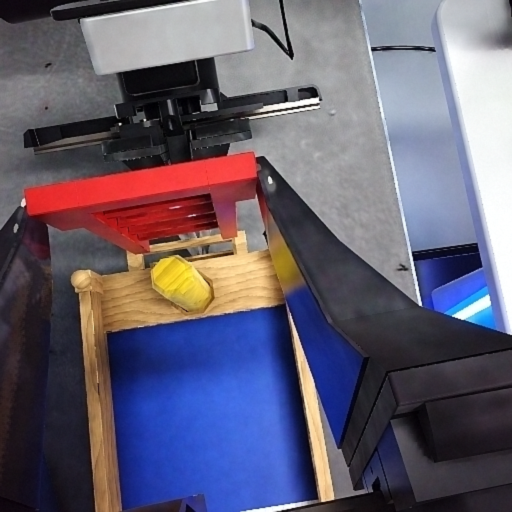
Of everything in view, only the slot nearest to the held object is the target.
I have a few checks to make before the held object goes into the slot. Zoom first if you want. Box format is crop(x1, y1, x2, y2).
crop(0, 80, 290, 370)
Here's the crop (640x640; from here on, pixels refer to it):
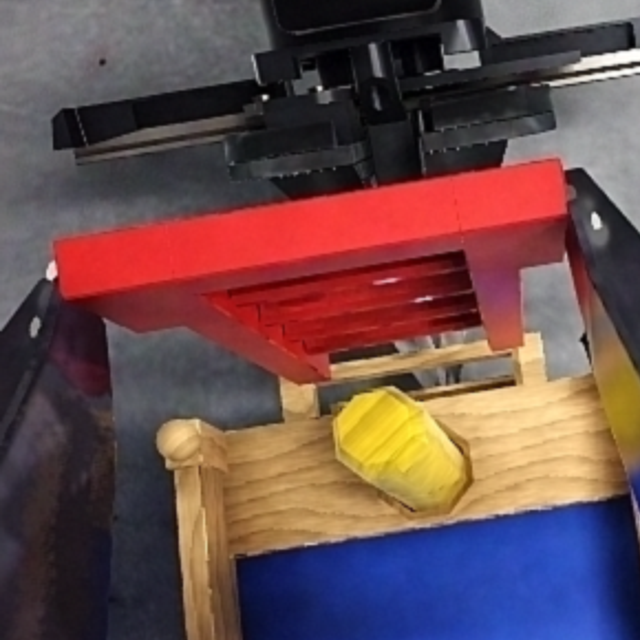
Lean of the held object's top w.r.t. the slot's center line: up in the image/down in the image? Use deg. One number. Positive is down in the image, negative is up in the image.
+6
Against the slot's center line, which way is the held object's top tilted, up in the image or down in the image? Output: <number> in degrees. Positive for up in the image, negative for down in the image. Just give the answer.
-6
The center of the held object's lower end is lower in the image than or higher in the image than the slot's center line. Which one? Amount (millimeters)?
0.9 mm lower
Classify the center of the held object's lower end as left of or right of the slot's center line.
Right
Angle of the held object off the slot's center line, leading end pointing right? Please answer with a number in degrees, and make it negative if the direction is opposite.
-4
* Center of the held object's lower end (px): [411, 352]
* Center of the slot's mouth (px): [412, 380]
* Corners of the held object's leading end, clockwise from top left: [303, 359], [514, 323], [518, 345], [307, 382]
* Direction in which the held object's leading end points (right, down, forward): [-0.03, 0.11, 0.99]
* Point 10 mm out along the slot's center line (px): [404, 371]
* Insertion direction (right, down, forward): [0.03, 0.21, 0.98]
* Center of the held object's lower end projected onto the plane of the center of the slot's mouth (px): [433, 384]
